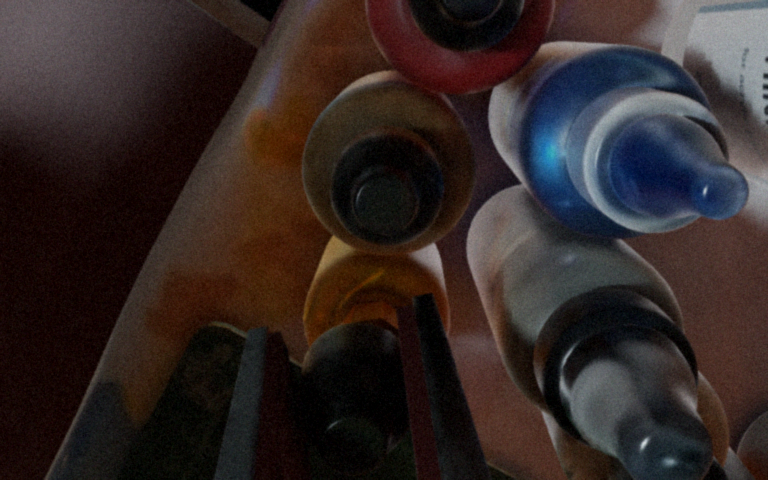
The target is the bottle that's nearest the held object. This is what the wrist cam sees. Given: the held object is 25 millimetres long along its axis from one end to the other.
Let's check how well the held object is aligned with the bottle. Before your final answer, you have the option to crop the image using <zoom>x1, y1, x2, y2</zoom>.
<zoom>240, 270, 450, 480</zoom>
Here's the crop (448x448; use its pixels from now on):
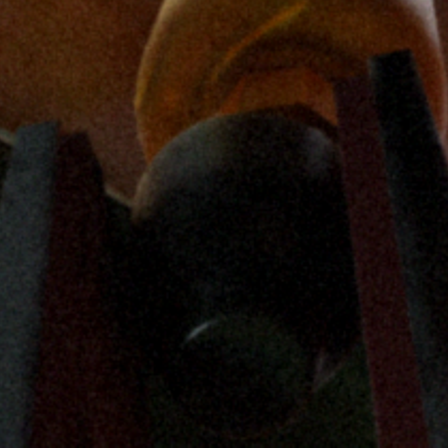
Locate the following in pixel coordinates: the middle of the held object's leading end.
[251, 219]
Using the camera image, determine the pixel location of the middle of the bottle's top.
[283, 183]
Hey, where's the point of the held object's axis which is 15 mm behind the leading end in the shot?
[247, 309]
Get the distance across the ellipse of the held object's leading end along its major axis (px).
237
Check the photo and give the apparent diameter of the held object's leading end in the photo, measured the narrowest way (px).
213
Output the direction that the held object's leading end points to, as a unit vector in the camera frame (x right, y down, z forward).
[-0.01, -0.31, 0.95]
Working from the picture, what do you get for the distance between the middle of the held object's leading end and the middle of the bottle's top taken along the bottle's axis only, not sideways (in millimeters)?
11
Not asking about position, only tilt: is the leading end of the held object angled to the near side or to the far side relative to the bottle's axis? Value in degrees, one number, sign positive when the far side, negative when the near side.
-5
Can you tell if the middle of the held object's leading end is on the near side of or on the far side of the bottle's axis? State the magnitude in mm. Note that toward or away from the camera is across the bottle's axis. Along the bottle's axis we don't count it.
1 mm to the near side
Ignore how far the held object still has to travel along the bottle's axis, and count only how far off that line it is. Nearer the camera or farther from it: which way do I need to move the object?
Farther from it.
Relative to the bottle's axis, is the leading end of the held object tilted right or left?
Left
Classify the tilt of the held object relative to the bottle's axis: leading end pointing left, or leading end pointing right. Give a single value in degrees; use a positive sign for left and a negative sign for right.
+3
